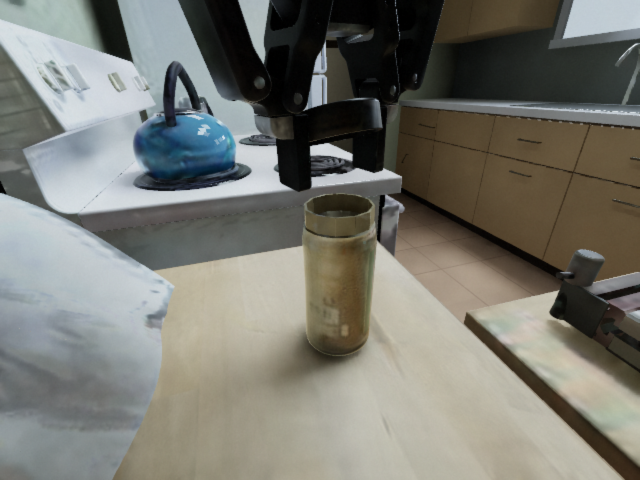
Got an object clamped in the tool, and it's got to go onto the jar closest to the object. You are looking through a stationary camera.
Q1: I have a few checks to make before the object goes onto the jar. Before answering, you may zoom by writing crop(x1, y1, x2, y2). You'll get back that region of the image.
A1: crop(230, 100, 420, 290)
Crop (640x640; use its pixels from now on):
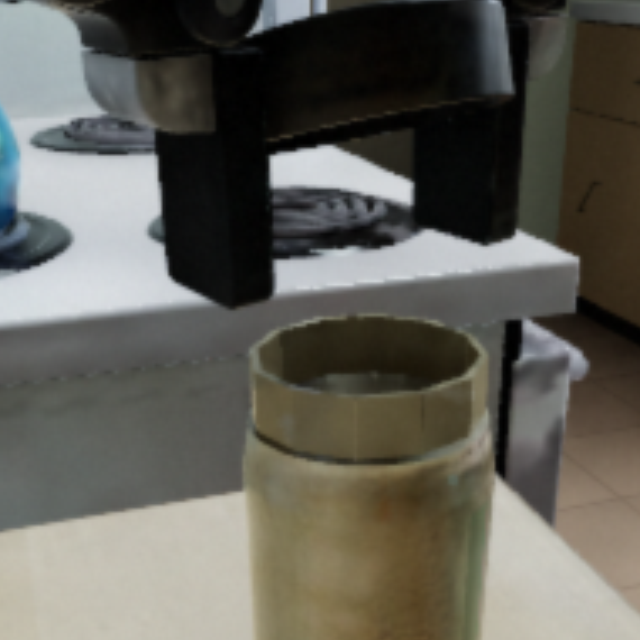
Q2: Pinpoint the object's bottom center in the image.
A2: [364, 133]
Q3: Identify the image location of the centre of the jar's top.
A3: [367, 351]
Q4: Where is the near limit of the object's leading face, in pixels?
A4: [357, 126]
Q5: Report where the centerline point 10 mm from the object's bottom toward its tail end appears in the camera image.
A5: [353, 68]
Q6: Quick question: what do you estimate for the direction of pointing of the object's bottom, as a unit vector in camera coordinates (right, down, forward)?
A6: [0.18, 0.95, 0.26]
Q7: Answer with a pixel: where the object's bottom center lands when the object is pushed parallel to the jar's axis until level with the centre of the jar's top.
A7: [363, 353]
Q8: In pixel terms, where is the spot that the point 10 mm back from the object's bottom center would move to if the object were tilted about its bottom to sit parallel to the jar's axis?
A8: [364, 67]
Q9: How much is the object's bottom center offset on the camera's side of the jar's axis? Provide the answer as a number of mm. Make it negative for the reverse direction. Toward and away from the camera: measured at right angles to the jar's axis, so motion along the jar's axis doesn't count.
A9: 0.8
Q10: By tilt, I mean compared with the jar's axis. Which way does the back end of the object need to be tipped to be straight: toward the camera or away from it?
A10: The back end needs to be tipped toward the camera.
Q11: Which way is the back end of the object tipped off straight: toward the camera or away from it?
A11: The back end is tipped away from the camera.
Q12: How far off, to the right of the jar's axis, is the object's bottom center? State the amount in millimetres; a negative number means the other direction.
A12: -0.7
